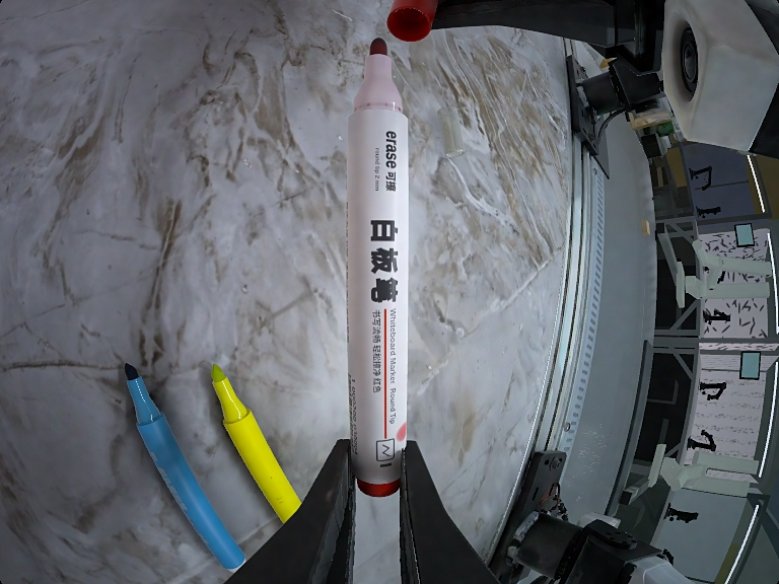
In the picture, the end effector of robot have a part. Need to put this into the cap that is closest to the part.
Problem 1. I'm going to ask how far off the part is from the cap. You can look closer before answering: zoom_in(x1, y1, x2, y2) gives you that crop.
zoom_in(300, 0, 450, 150)
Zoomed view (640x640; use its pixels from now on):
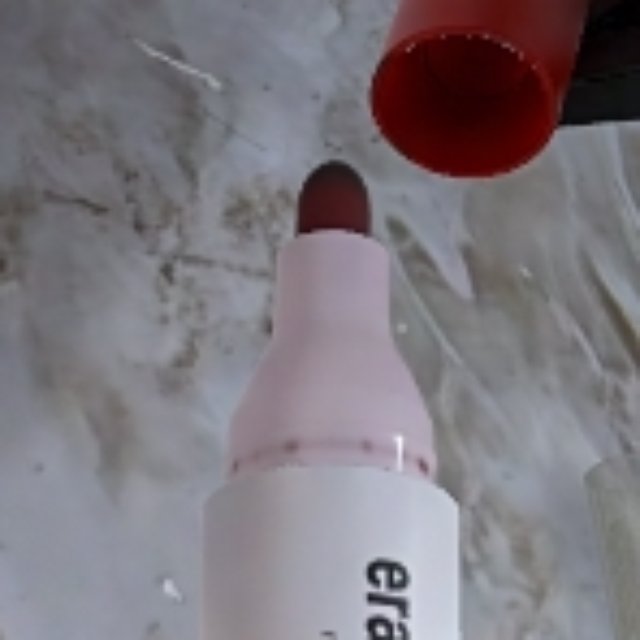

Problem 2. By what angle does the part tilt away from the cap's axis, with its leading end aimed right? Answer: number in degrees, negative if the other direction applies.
-14

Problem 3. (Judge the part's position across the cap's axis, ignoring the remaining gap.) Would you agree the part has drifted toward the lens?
Yes

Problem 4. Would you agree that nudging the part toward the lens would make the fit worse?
Yes

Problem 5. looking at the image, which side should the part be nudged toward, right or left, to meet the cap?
right

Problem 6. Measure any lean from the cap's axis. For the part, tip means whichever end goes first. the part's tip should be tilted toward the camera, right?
no

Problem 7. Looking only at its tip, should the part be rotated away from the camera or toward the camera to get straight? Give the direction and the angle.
Away from the camera, 22°
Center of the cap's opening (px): (463, 105)
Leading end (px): (334, 163)
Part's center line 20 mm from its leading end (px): (330, 417)
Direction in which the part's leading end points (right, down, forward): [0.00, -0.99, -0.14]
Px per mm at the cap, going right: 12.3
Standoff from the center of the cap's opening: 26.2 mm
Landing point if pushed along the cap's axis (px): (397, 16)
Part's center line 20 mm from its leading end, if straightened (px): (268, 329)
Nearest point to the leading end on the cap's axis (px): (415, 265)
